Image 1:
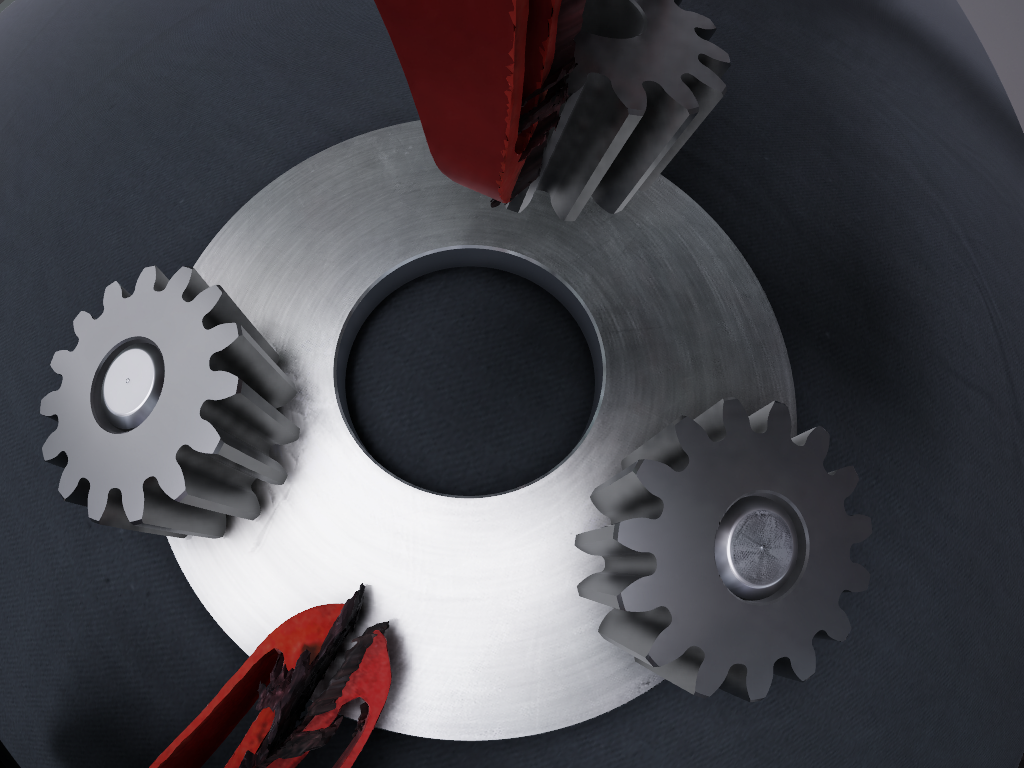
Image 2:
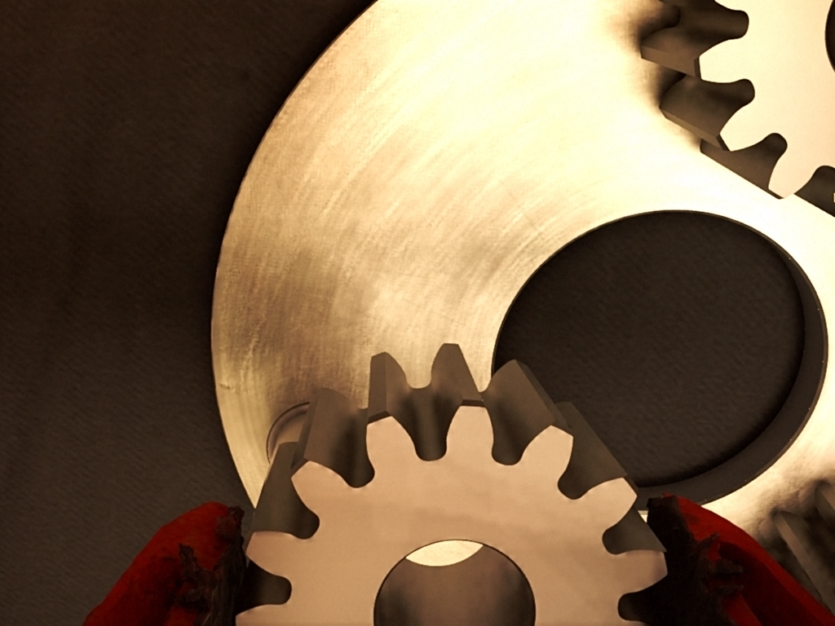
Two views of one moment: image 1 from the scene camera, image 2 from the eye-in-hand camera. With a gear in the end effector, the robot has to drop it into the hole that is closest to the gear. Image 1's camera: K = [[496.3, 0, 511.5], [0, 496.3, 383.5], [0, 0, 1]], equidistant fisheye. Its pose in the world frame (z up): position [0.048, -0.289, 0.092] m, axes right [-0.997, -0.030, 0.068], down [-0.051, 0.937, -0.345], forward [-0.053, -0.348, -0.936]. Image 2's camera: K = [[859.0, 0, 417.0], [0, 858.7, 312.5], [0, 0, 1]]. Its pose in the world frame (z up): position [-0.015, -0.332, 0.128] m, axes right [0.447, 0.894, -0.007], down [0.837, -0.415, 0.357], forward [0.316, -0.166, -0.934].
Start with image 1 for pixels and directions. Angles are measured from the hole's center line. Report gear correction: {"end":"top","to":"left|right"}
{"end":"top","to":"left"}
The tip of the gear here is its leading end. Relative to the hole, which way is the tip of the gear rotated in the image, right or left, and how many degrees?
Left, 9 degrees
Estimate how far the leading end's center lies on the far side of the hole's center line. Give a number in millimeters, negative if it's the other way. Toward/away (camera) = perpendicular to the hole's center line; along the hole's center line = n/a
33.5
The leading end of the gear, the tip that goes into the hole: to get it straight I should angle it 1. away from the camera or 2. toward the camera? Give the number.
2
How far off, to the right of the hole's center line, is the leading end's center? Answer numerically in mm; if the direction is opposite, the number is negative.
9.3
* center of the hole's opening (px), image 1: [469, 358]
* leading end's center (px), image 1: [544, 119]
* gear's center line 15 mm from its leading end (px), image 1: [570, 56]
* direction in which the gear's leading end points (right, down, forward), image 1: [-0.21, 0.21, 0.96]
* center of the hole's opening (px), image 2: [658, 372]
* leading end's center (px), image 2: [437, 508]
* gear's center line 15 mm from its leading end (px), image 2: [446, 564]
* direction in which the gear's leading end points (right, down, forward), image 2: [-0.04, -0.18, 0.98]
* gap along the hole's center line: 28.9 mm
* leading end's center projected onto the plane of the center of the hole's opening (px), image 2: [434, 403]
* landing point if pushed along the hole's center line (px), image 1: [528, 221]
